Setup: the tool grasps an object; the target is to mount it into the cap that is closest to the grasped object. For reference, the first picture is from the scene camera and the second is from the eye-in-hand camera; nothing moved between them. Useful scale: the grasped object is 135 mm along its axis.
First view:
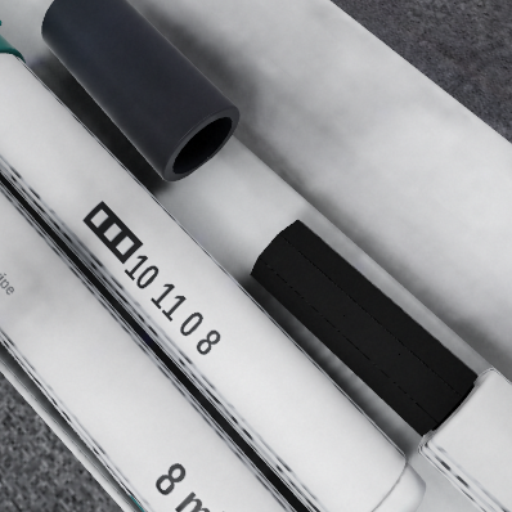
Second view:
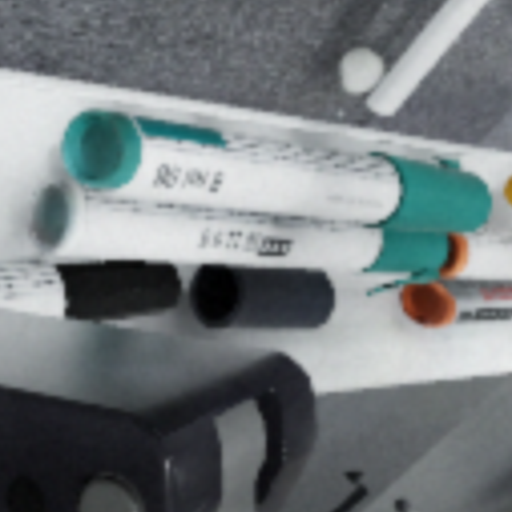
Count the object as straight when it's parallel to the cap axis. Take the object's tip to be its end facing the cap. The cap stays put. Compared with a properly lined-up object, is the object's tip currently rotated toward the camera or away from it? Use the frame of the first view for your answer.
The tip is rotated 6° away from the camera.
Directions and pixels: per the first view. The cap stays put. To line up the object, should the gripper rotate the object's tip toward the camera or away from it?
Rotate the tip 6° toward the camera.
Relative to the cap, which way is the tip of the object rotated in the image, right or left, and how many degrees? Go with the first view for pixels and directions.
Left, 5 degrees
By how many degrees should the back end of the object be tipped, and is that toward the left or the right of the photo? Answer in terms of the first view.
5°, toward the left.
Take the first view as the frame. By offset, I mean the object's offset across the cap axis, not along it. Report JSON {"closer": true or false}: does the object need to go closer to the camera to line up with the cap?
{"closer": false}
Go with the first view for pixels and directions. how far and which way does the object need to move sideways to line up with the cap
3 mm right
